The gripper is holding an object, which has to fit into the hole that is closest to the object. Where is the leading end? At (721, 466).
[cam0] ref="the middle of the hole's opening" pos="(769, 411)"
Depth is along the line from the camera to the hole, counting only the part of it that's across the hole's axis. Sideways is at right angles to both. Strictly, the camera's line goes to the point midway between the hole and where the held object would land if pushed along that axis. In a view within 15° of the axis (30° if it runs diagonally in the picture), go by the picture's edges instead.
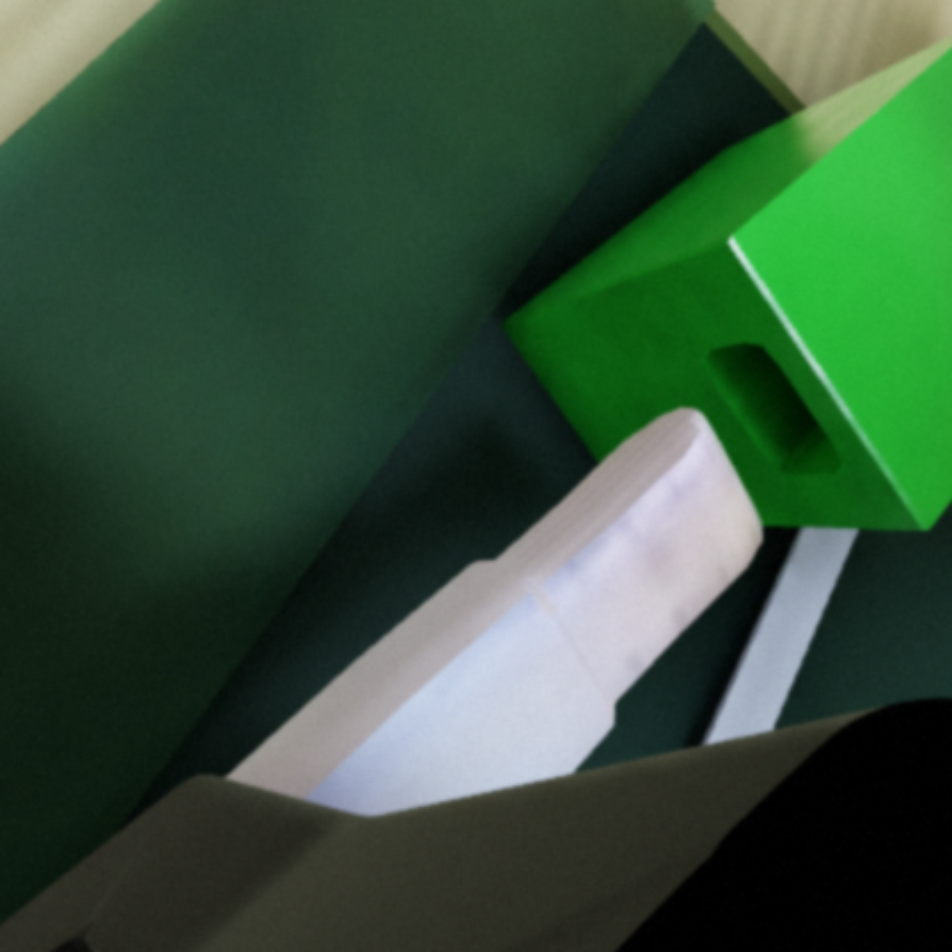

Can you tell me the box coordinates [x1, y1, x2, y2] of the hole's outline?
[693, 338, 852, 475]
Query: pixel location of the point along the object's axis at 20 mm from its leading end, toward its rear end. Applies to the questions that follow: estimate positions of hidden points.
(553, 629)
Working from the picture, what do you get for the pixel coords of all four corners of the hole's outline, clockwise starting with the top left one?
(693, 353), (761, 338), (852, 473), (777, 475)
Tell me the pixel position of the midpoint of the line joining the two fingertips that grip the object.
(192, 947)
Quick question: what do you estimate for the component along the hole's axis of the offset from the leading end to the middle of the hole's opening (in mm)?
8.7
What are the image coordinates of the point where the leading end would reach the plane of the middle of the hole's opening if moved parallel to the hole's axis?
(779, 404)
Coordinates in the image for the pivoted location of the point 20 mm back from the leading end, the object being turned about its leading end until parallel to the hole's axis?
(559, 635)
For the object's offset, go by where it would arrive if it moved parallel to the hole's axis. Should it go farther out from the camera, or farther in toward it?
Farther out from the camera, 2.2 mm.
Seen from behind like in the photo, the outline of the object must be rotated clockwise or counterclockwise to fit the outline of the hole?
counterclockwise
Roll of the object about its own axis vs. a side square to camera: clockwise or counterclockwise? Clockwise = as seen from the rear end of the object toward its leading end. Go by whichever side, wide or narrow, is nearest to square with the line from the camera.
clockwise
